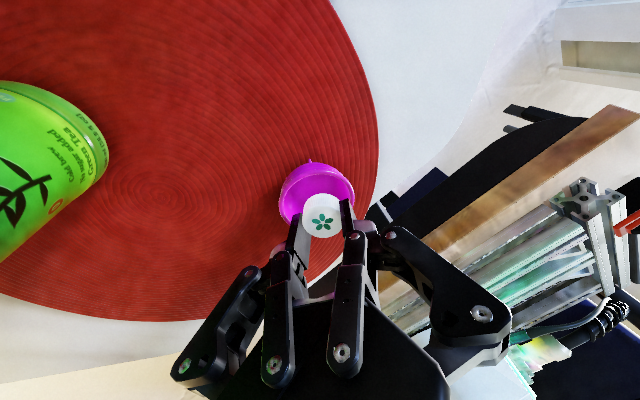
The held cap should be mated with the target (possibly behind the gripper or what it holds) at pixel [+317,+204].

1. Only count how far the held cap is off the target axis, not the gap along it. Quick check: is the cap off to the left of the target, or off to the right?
It's off to the right.

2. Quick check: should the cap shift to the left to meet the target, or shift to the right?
It should shift to the left.

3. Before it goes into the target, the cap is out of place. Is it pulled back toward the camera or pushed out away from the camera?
Pushed out

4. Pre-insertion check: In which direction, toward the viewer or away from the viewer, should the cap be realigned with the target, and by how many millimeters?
Toward the viewer, 1.5 mm

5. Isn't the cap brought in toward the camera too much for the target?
No

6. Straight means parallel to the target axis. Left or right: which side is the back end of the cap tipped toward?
Left

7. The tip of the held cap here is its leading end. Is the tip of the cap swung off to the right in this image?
Yes.

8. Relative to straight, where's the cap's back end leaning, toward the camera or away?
It's leaning toward the camera.

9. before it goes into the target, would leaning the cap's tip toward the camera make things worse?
no

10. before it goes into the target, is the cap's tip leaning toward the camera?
no
